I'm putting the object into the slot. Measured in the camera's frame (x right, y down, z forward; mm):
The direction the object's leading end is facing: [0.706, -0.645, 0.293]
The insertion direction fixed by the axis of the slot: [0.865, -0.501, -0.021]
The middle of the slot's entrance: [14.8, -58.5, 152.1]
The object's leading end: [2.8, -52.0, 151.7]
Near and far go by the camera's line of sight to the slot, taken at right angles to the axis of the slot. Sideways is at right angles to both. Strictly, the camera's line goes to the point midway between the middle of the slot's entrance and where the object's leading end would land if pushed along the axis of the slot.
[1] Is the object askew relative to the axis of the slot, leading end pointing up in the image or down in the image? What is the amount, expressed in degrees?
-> 6° up
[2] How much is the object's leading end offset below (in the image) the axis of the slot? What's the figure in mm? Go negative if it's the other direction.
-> 0
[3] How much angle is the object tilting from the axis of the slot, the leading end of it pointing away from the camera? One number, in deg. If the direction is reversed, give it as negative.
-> 21
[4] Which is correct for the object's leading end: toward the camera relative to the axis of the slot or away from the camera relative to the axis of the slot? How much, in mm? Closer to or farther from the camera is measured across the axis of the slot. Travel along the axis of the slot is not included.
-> 1 mm toward
